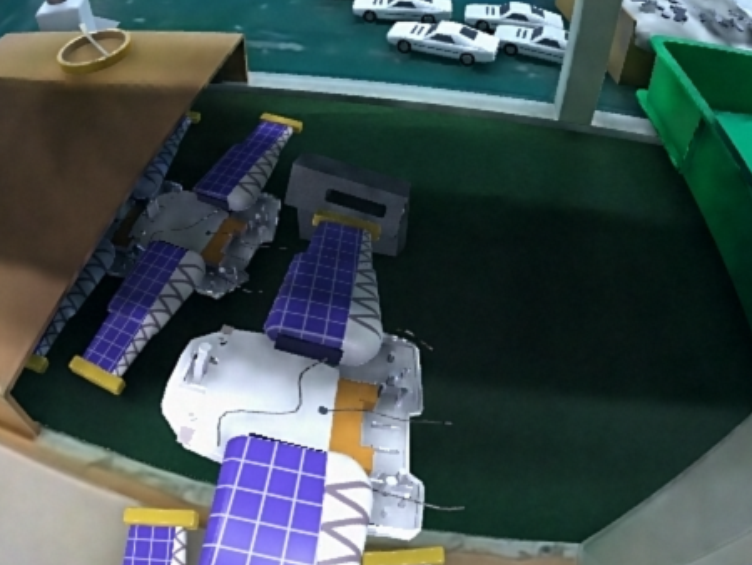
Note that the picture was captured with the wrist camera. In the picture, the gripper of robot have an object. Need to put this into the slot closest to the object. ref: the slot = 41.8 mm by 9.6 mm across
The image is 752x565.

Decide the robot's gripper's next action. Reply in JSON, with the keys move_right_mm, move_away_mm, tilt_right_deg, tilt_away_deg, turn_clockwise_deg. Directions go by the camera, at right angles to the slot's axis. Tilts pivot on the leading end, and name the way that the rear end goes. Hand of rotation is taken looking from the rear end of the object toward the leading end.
{"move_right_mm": 0.1, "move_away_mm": 1.6, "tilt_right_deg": -7, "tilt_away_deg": -2, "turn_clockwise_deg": -1}
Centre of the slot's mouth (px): [355, 203]
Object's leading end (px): [347, 221]
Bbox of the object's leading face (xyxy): [313, 206, 381, 235]
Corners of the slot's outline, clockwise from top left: [327, 187], [387, 205], [383, 218], [323, 200]
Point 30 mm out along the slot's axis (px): [347, 220]
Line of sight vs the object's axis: 28°
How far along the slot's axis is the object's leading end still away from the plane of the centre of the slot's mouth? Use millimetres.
Hard to tell at this size: roughly 15 to 53 mm. A closer look would settle it.
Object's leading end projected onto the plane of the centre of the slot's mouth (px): [356, 201]
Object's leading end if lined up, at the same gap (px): [346, 223]
